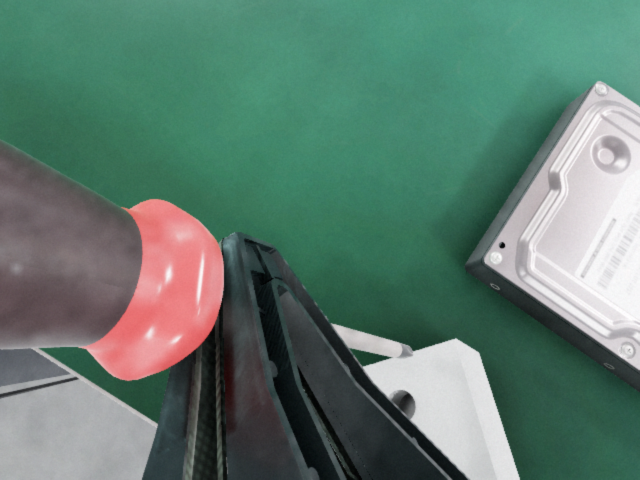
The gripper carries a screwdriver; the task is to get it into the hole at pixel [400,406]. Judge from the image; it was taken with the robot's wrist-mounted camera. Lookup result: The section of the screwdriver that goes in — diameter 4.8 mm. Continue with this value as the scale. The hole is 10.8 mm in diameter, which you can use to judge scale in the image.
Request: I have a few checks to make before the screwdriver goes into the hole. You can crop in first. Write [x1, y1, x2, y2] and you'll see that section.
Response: [340, 260, 560, 480]
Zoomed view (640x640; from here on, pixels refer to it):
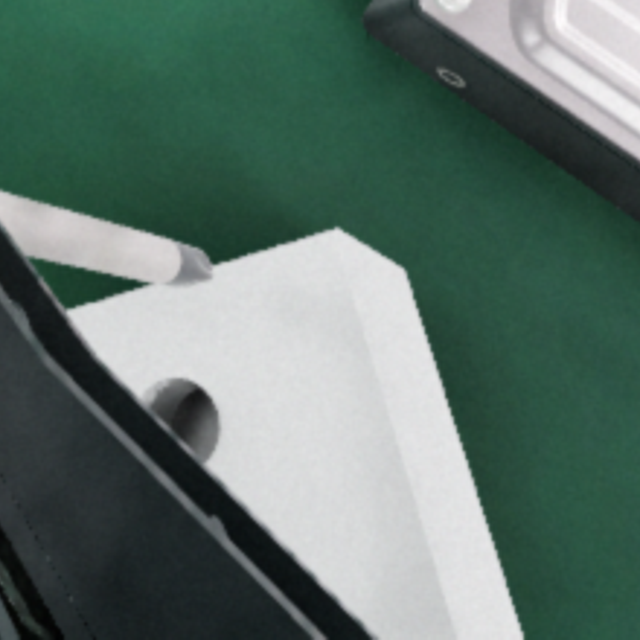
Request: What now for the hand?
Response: Swing the screwdriver's back end 2° toward the top of the picture, pivoting on its leading end. Move the screwdriver 1.73 cm toward the bottom of the picture and 0.43 cm to the far side. Then slide it straight in.
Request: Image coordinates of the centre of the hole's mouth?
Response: (176, 425)
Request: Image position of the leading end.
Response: (209, 273)
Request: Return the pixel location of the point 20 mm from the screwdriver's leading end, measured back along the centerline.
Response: (135, 253)
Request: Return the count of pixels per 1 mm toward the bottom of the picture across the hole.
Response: 8.8
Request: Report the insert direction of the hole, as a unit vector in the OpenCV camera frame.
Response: [0.47, 0.31, 0.82]
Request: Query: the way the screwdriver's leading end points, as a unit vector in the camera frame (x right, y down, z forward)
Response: [0.51, 0.28, 0.81]
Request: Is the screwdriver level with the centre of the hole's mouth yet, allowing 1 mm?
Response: no
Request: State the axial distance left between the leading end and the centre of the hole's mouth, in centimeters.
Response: 1.22
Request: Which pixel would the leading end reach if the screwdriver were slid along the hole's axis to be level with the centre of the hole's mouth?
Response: (243, 287)
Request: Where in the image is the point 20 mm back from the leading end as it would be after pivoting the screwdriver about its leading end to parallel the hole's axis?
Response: (143, 246)
